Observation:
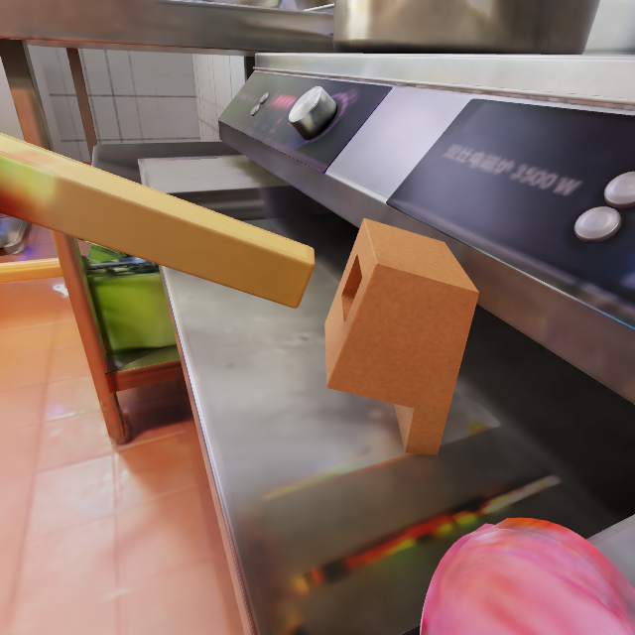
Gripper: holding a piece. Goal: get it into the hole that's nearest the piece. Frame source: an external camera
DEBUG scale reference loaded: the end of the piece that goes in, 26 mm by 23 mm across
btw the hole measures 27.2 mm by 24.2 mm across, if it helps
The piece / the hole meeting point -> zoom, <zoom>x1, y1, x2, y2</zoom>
<zoom>170, 80, 530, 440</zoom>
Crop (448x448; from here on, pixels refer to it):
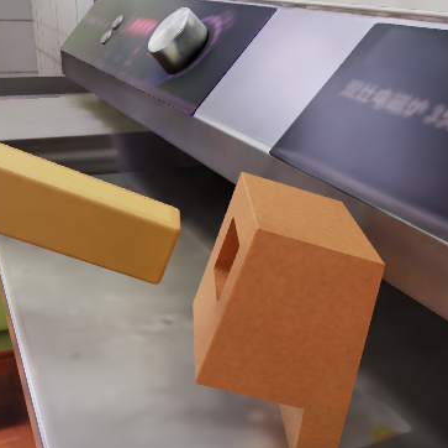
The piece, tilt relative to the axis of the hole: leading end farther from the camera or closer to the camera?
Farther
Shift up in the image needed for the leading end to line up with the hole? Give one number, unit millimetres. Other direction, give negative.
+1
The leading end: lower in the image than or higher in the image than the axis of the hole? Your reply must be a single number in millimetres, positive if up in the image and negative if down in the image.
-1
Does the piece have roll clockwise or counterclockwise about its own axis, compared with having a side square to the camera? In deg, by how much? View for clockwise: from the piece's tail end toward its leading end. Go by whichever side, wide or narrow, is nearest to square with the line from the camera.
Clockwise, 19.8°
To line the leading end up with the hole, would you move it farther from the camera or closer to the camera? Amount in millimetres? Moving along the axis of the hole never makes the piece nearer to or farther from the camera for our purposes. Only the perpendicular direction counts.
Hard to tell from this view: probably between 9 mm closer and 0 mm. A closer look or another angle would help.
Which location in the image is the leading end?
(170, 246)
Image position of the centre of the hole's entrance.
(225, 258)
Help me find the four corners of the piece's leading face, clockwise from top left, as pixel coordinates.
(180, 208), (183, 230), (160, 287), (160, 260)
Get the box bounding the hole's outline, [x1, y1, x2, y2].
[213, 215, 239, 303]
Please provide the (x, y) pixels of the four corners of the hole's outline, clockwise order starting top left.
(233, 215), (239, 246), (217, 303), (213, 268)
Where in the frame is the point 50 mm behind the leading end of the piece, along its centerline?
(38, 200)
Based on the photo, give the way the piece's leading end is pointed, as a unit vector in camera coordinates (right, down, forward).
[0.93, 0.31, 0.19]
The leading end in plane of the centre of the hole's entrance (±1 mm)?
No
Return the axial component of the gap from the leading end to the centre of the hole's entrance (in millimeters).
21 mm
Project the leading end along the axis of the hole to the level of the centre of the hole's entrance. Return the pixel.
(224, 261)
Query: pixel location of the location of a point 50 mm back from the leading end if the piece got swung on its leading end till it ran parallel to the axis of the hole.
(36, 210)
